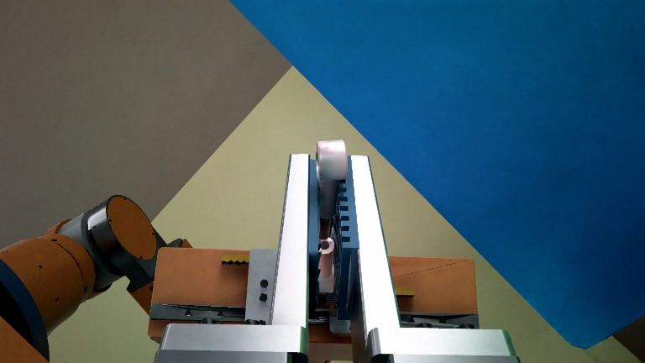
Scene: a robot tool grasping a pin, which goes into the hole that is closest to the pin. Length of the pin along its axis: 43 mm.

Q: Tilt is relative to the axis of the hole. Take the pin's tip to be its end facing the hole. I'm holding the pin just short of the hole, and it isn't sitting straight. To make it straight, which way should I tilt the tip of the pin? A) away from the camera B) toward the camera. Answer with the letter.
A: A
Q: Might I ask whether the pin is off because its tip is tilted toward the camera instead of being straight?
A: Yes
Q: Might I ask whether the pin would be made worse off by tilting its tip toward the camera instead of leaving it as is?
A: Yes
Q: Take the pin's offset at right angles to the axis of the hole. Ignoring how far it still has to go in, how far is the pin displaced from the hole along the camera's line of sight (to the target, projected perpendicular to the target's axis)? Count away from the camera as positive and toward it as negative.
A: -1.8 mm
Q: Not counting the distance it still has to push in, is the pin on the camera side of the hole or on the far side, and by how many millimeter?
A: On the camera side, 1.8 mm.
